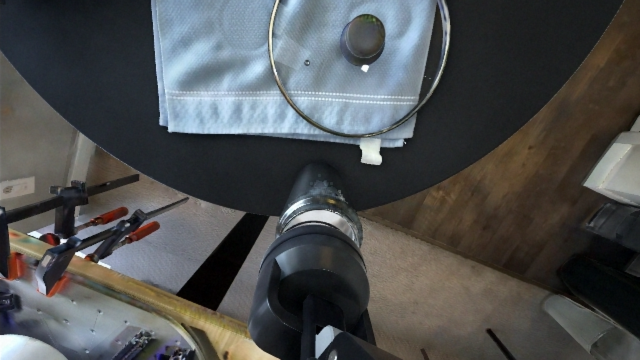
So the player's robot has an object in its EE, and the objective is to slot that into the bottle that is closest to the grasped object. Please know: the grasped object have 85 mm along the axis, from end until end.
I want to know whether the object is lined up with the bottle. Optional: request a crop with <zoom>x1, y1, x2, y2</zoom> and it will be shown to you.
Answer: <zoom>260, 190, 400, 330</zoom>
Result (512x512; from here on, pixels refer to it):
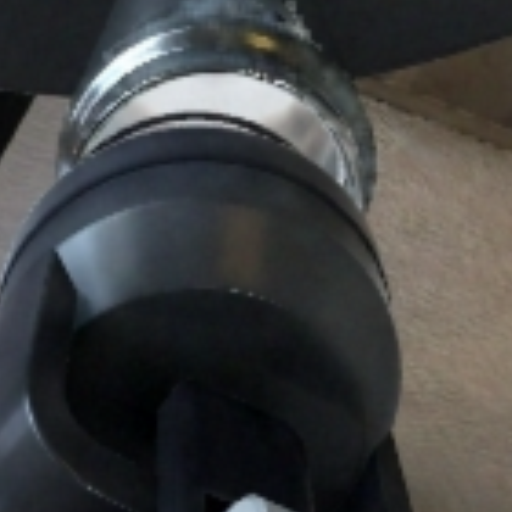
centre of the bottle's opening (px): [216, 208]
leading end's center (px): [193, 245]
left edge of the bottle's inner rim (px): [73, 204]
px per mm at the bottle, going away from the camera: 3.7
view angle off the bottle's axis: 30°
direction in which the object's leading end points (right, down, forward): [-0.04, -0.23, 0.97]
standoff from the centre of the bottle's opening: 12.4 mm
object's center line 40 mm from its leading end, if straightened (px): [186, 368]
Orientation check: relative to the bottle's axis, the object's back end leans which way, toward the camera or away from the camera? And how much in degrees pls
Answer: 0°
